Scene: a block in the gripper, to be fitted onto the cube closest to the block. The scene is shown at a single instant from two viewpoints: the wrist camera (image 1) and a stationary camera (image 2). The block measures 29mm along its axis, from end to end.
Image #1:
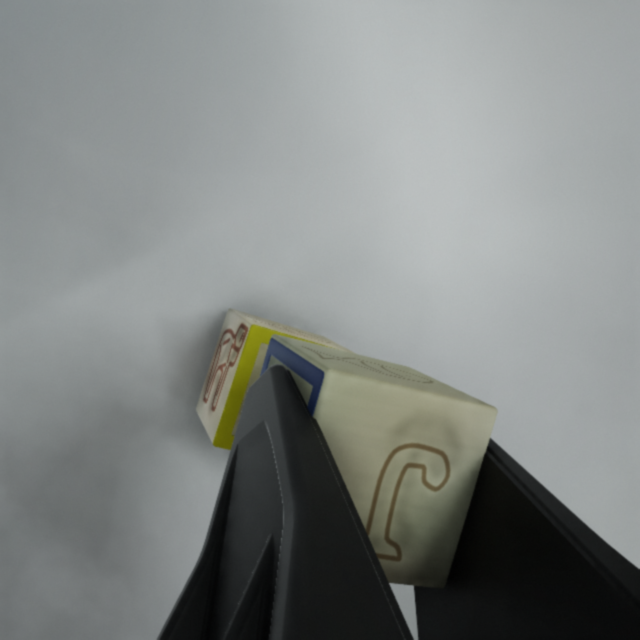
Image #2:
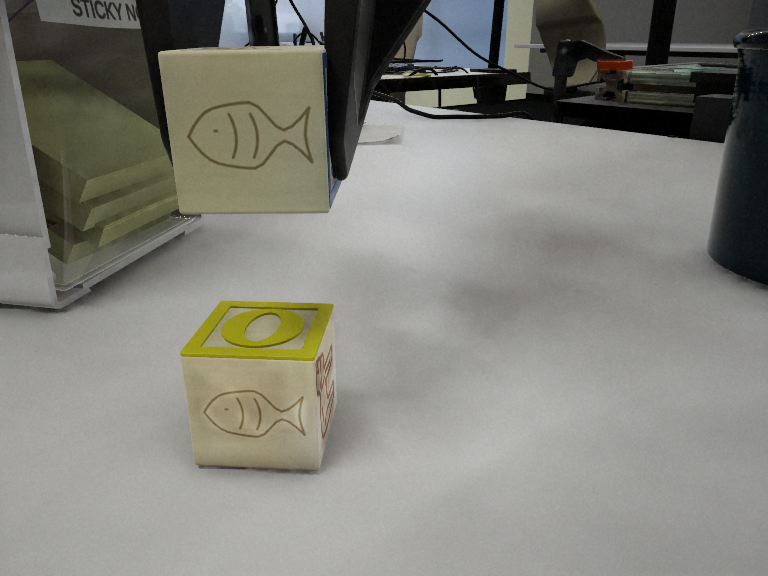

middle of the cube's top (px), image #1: [291, 400]
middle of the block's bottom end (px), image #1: [322, 425]
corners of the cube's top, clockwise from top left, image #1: [251, 323], [366, 357], [327, 472], [211, 446]
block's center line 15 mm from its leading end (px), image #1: [353, 453]
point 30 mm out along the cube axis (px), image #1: [334, 442]
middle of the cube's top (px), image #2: [263, 326]
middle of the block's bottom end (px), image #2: [268, 196]
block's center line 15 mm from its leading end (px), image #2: [262, 123]
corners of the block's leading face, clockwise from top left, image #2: [178, 215], [219, 181], [343, 180], [330, 214]
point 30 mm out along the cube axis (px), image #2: [253, 199]
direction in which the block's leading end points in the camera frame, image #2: [0.02, 0.93, 0.37]
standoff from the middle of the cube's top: 31.6 mm
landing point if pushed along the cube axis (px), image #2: [278, 331]
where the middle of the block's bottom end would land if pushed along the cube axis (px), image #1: [278, 384]
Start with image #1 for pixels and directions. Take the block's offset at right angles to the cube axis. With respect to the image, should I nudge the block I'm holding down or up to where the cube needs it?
down
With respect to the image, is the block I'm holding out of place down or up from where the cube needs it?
up
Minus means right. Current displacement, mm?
3.0 mm
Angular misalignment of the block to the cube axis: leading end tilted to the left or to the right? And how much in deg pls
0.9° left
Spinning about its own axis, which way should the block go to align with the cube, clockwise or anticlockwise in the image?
It should go clockwise.
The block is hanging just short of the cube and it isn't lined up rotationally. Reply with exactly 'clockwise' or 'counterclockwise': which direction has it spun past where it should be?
counterclockwise
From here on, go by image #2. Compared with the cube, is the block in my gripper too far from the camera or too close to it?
It's too close to the camera.
